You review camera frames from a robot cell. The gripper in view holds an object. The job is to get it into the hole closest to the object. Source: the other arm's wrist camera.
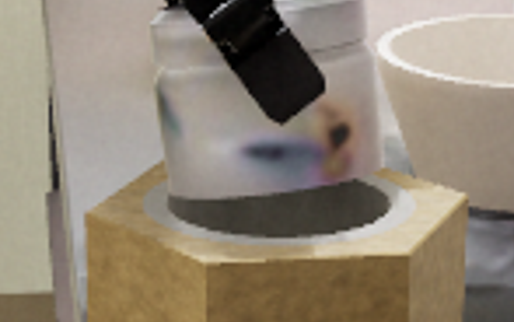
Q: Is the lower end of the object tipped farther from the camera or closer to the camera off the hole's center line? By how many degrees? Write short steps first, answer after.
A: If it were straight, the object would be seen about 73° from end-on
It's seen about 83° from end-on
Its tail end leans 83 - 73 = 10° farther from the camera, so its lower end points closer to the camera
Final answer: closer, 10°

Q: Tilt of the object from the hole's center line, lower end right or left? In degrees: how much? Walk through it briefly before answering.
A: Lower end at [277, 178]
10 mm back along its center line: [273, 142]
If it were straight, that would be at [277, 143]
The difference has a component of 4.9 px left
At about 3.63 px/mm, that's 4.9 / 3.63 = 1.3 mm
Its tail end leans asin(1.3 / 10) = 7° that way, so its lower end points right
Final answer: right, 7°
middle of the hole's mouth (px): [278, 202]
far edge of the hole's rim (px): [278, 169]
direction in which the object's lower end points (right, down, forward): [0.13, 0.96, 0.25]
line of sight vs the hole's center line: 72°
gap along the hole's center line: 6.7 mm
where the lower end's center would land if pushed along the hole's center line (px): [277, 201]
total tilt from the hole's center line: 12°
